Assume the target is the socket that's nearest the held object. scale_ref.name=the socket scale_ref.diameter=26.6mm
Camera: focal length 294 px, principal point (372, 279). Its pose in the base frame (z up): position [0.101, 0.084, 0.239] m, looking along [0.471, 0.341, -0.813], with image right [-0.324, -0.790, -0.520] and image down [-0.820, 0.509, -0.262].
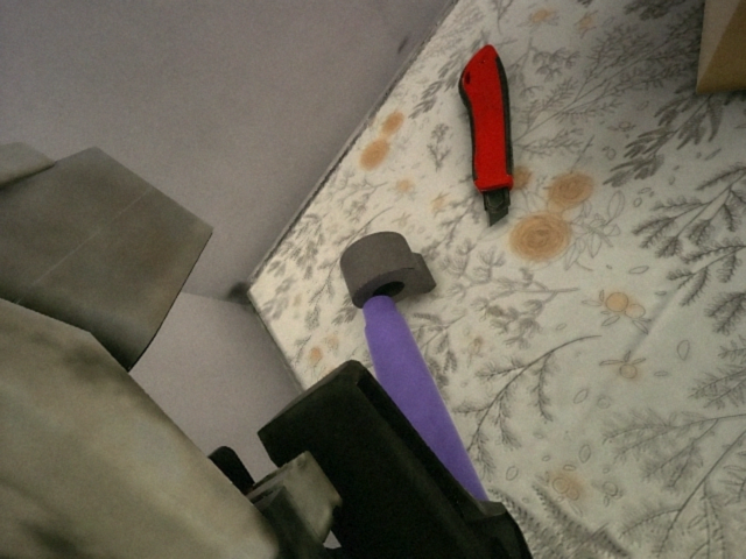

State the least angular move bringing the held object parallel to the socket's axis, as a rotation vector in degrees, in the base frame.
[0, -19, -7]
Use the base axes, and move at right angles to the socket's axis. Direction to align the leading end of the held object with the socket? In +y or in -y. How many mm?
-y, 11.0 mm
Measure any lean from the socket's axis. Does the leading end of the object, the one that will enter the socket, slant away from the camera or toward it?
away
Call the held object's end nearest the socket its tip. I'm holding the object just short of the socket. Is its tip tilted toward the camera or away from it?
Away from the camera.
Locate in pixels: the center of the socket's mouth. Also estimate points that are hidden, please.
(388, 291)
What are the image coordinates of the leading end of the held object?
(378, 306)
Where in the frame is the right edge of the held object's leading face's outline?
(393, 300)
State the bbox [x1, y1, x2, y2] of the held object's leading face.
[362, 294, 393, 318]
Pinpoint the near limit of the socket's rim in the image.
(386, 283)
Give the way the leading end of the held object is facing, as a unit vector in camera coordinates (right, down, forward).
[-0.24, -0.62, 0.75]
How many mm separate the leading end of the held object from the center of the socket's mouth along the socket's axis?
9.1 mm
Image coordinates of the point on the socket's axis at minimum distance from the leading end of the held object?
(392, 301)
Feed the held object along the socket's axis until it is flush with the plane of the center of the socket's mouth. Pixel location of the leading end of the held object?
(374, 296)
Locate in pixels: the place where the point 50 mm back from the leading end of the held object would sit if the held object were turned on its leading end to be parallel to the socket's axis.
(402, 370)
